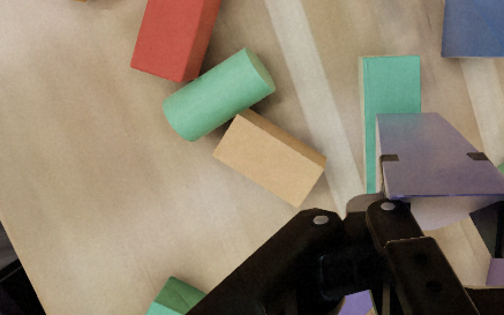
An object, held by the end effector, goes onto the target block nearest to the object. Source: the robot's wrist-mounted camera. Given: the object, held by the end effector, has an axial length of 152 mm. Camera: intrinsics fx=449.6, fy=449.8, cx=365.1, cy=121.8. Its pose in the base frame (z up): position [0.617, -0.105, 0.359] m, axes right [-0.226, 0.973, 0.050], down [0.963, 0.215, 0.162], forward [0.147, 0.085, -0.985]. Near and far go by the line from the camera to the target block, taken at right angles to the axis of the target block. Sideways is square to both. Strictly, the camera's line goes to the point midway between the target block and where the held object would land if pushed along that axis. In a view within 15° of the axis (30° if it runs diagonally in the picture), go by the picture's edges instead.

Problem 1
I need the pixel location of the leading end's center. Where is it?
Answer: (405, 172)
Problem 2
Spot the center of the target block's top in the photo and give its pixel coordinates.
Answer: (393, 172)
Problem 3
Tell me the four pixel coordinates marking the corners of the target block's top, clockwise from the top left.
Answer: (362, 56), (421, 54), (422, 278), (368, 281)
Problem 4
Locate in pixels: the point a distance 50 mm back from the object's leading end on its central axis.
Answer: (418, 200)
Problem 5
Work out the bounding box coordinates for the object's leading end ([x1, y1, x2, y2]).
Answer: [375, 112, 437, 230]
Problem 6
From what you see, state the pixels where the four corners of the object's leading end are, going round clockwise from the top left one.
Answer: (375, 112), (437, 112), (434, 229), (375, 230)
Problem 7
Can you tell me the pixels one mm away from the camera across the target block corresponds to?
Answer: 1.5
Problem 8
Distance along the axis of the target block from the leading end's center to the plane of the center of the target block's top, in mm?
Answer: Can't tell exactly from this far: roughly 0 to 24 mm. A closer look would help.
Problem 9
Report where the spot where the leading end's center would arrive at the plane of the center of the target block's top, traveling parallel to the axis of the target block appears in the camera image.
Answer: (402, 165)
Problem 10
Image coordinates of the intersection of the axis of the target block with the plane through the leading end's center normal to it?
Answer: (397, 180)
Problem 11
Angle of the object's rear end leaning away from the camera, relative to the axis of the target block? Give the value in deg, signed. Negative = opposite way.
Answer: 0
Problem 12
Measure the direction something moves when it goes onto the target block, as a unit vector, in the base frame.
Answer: [0.00, 0.00, -1.00]
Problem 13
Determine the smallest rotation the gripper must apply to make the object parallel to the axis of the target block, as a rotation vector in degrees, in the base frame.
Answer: [-1, -1, 0]
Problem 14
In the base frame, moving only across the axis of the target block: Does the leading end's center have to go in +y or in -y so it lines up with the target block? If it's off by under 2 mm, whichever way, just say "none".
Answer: -y
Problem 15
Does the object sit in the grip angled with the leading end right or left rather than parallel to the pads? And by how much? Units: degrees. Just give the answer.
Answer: 0°
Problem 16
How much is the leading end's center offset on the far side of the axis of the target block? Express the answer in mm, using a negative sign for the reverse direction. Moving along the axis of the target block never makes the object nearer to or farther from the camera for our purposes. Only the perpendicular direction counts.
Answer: -2
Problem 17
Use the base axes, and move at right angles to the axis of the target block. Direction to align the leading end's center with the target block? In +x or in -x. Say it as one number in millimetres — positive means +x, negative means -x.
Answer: 6
